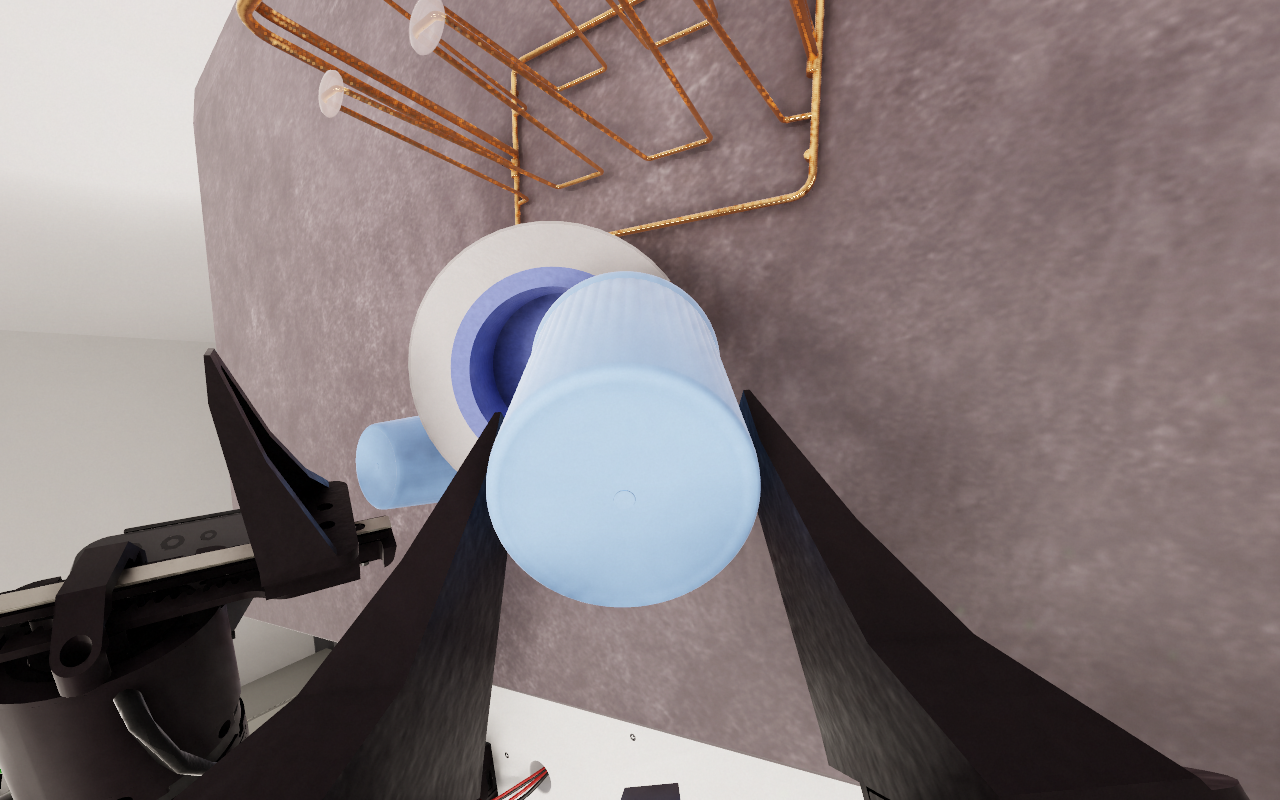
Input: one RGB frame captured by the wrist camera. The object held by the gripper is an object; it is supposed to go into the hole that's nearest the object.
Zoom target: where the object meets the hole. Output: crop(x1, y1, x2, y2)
crop(340, 120, 850, 630)
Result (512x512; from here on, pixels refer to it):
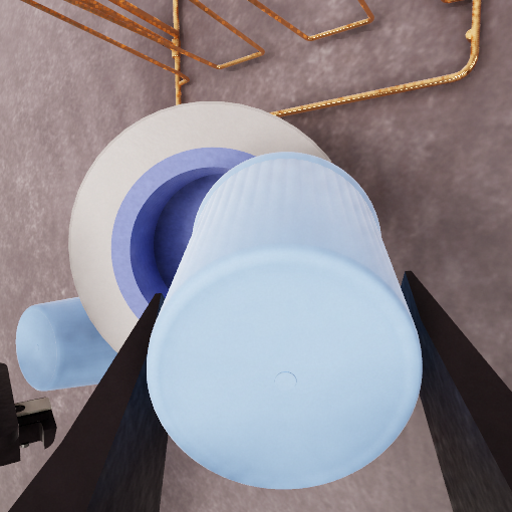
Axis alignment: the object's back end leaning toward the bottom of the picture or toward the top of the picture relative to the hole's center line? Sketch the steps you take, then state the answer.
Leading end at [287, 249]
50 mm back along its center line: [286, 289]
If it were straight, that would be at [286, 264]
The difference has a component of 25.1 px toward the bottom of the picture
At about 3.16 px/mm, that's 25.1 / 3.16 = 7.9 mm
Its back end leans asin(7.9 / 50) = 9° that way, so its leading end points toward the top of the picture
=> down
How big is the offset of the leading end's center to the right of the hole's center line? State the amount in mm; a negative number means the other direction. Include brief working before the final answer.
Leading end at [287, 249], hole at [216, 255]
Gap along the axis ≈ 22.2 mm
Pushed straight in, it lands at [287, 245]
Its miss has a component of 71.1 px to the right
Scale that way ≈ 2.1 px/mm
Offset = 71.1 / 2.1 = 33.9 mm
=> 33.9
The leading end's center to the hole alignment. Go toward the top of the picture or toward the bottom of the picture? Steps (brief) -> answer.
Leading end at [287, 249], hole at [216, 255]
Gap along the axis ≈ 22.2 mm
Pushed straight in, it lands at [287, 245]
Its miss has a component of 10.3 px toward the top of the picture
Scale that way ≈ 2.1 px/mm
Offset = 10.3 / 2.1 = 4.9 mm
=> down
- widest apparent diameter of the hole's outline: 175 px
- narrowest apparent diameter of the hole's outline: 168 px
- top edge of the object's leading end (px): [286, 151]
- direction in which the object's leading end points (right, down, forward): [-0.03, -0.32, 0.95]
